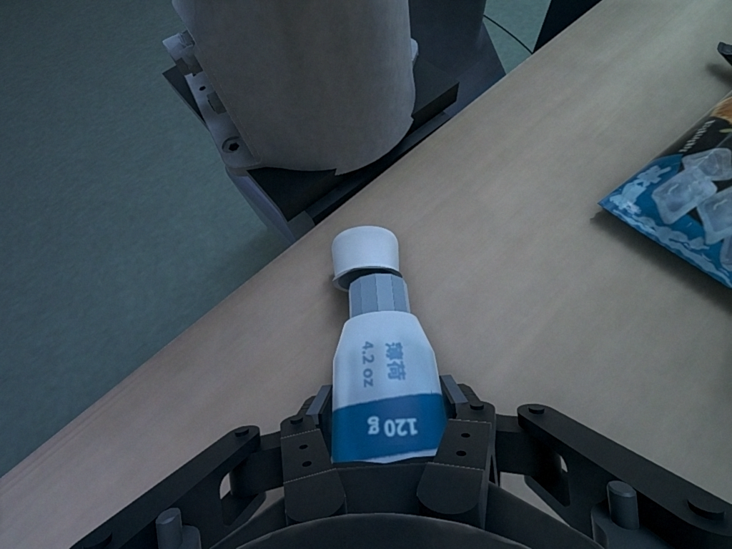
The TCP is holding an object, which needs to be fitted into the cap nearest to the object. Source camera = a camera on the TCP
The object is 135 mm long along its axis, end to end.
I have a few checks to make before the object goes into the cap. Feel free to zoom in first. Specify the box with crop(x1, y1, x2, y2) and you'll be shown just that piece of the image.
crop(230, 210, 530, 510)
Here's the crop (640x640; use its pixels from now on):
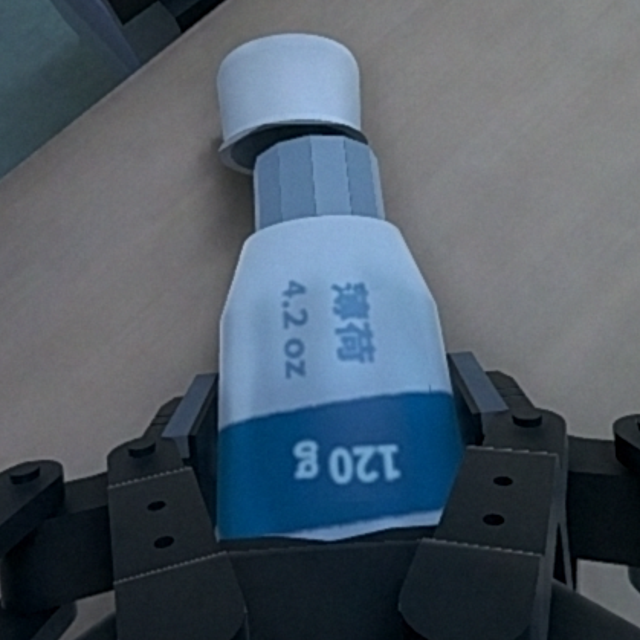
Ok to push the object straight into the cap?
Not yet. Tilt the object's tail end 6° away from the camera, pivoting on its leading end. Move the object 5.4 mm left and 0.7 mm away from the camera. Then push it straight in.
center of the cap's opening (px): (293, 151)
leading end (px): (315, 165)
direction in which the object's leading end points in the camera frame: [-0.06, -0.86, 0.50]
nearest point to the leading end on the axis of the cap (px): (294, 167)
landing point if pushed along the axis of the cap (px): (313, 148)
